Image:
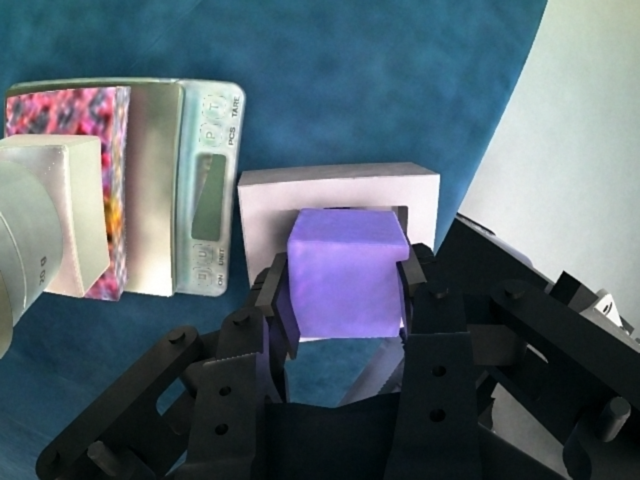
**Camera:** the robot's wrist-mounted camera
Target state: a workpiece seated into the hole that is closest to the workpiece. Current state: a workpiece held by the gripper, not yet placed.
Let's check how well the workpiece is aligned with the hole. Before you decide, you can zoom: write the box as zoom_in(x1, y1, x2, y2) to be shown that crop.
zoom_in(220, 110, 470, 360)
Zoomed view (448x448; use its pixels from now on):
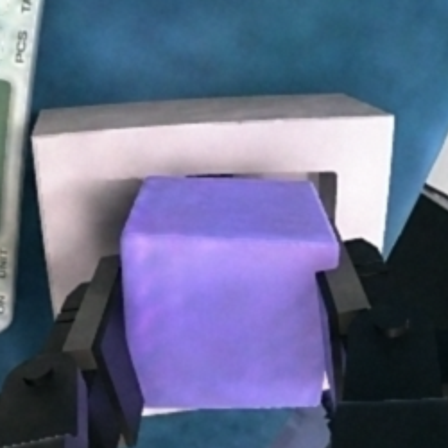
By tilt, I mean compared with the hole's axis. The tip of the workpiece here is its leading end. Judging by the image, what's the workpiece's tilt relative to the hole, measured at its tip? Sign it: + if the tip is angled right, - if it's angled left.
13°
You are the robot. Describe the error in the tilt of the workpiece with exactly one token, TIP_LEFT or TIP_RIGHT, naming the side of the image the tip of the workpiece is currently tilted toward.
TIP_RIGHT
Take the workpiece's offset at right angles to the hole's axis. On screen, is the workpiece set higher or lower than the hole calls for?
higher
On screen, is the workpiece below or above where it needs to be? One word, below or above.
above
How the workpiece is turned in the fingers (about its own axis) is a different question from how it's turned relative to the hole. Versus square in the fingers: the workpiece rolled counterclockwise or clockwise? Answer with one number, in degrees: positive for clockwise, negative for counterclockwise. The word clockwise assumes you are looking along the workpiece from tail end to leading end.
10
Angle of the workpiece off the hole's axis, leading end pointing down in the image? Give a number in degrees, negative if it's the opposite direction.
-1
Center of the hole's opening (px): (261, 244)
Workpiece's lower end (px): (228, 249)
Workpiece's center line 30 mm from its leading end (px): (229, 318)
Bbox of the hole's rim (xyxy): [179, 165, 339, 319]
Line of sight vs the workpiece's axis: 25°
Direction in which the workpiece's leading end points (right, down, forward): [0.07, -0.40, 0.92]
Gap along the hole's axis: 5.9 mm
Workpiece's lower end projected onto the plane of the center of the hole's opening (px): (222, 239)
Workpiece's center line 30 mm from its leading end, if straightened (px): (266, 314)
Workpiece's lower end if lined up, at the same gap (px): (268, 254)
